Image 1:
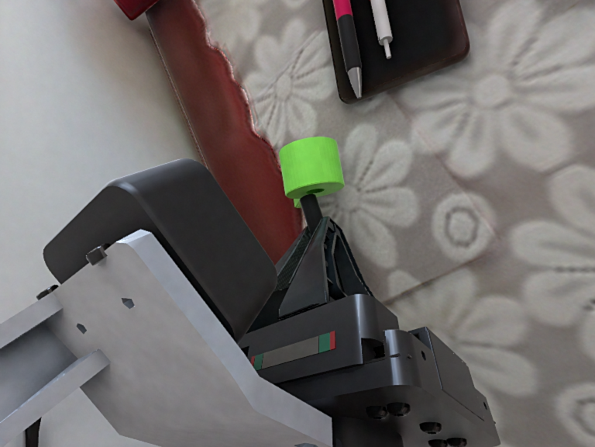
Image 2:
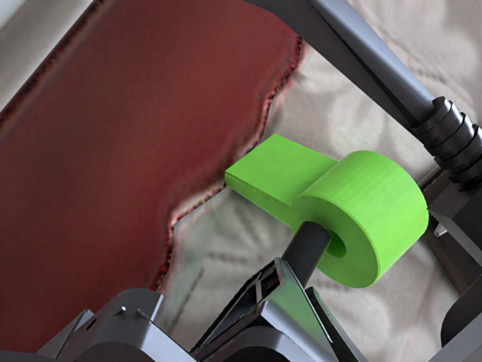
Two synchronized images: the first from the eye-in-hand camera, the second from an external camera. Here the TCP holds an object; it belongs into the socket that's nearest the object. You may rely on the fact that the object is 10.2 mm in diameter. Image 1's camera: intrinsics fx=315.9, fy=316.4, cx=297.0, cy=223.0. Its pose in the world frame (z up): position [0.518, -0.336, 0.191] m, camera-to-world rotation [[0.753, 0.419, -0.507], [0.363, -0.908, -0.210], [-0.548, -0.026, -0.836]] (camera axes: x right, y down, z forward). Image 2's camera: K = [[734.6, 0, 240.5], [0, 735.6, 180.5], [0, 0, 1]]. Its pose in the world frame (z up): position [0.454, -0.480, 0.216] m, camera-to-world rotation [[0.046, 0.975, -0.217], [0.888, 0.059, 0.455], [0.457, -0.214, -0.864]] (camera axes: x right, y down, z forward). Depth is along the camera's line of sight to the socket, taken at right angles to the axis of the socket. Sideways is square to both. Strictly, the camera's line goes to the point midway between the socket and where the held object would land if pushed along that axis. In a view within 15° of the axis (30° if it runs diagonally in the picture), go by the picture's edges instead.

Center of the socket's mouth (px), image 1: (315, 191)
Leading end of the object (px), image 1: (307, 198)
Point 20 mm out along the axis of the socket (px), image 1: (320, 225)
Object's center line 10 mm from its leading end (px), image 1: (312, 213)
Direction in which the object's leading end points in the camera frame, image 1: [-0.28, -0.89, 0.35]
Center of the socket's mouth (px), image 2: (331, 242)
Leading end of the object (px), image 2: (315, 233)
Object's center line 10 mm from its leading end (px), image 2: (301, 257)
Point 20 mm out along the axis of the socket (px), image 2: (288, 282)
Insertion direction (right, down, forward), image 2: [0.69, -0.53, 0.49]
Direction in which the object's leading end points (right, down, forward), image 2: [0.47, -0.68, 0.56]
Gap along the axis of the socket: 2.8 mm
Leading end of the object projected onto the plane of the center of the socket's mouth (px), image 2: (321, 227)
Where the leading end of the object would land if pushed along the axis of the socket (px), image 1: (306, 193)
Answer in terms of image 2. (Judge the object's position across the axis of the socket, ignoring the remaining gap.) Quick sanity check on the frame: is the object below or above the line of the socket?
Above
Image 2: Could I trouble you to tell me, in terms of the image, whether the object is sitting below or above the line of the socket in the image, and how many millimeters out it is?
Above, 5.4 mm
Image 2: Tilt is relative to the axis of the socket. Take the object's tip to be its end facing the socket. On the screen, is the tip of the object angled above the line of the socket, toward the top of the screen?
Yes
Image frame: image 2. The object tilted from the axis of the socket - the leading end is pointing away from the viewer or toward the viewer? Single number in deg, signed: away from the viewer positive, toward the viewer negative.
3.3
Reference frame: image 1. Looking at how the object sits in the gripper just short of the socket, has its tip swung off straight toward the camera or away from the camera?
Its tip has swung 12.7° away from the camera.
